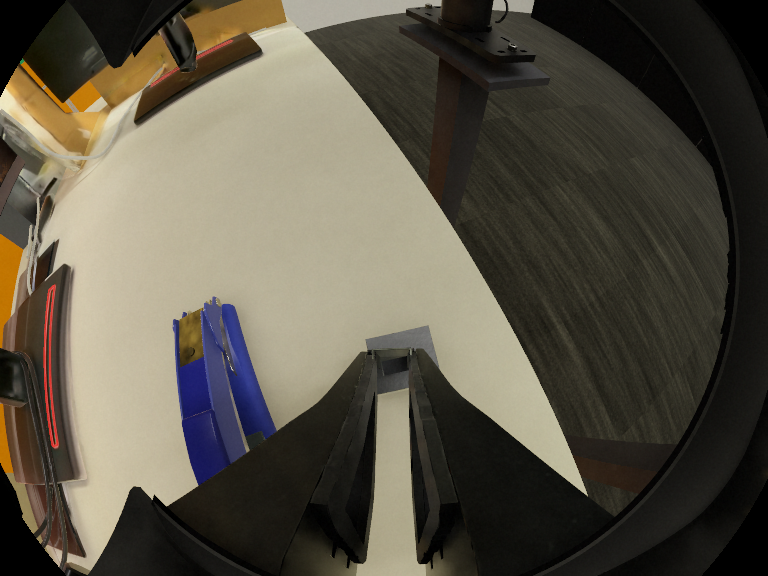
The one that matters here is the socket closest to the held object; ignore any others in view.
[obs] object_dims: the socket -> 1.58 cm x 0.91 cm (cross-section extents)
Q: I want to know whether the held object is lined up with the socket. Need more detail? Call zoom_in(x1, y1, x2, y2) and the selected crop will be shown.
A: zoom_in(340, 290, 440, 390)
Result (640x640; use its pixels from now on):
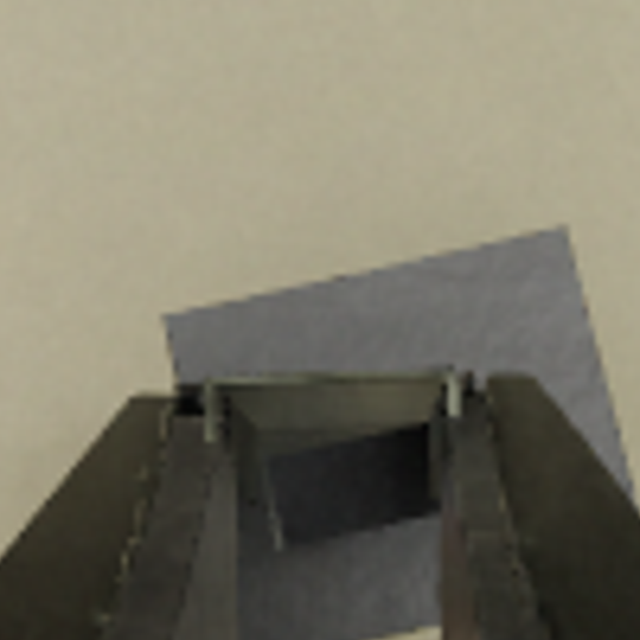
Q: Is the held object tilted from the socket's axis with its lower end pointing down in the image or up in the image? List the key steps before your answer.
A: Lower end at [343, 459]
30 mm back along its center line: [333, 433]
If it were straight, that would be at [335, 385]
The difference has a component of 47.9 px down in the image
At about 19.62 px/mm, that's 47.9 / 19.62 = 2.4 mm
Its top leans asin(2.4 / 30) = 5° that way, so its lower end points up in the image
So: up
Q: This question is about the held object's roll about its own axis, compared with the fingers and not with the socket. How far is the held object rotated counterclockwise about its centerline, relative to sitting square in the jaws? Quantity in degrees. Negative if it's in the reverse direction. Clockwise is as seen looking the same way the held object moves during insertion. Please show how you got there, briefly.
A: Across its lower end, its midline runs from [250, 462] to [437, 455]
Square in the fingers, that would run from [250, 460] to [437, 457]
So it's rolled about 1° counterclockwise
So: +1
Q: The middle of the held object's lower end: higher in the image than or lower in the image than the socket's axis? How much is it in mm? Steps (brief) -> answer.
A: Lower end at [343, 459], socket at [376, 460]
Gap along the axis ≈ 4.6 mm
Pushed straight in, it lands at [344, 467]
Its miss has a component of 7.1 px down in the image
Scale that way ≈ 14.47 px/mm
Offset = 7.1 / 14.47 = 0.5 mm
So: 0.5 mm lower
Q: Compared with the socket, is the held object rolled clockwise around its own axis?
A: yes
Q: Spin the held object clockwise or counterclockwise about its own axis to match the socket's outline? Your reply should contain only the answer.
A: counterclockwise
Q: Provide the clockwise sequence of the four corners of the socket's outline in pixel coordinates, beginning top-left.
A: [248, 421], [474, 370], [505, 498], [276, 549]
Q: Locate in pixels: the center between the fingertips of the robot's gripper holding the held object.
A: [338, 477]
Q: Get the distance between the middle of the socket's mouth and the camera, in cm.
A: 13.0 cm
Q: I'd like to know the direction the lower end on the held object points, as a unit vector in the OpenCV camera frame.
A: [0.05, 0.29, 0.96]
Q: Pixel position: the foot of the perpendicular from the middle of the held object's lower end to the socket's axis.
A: [376, 451]
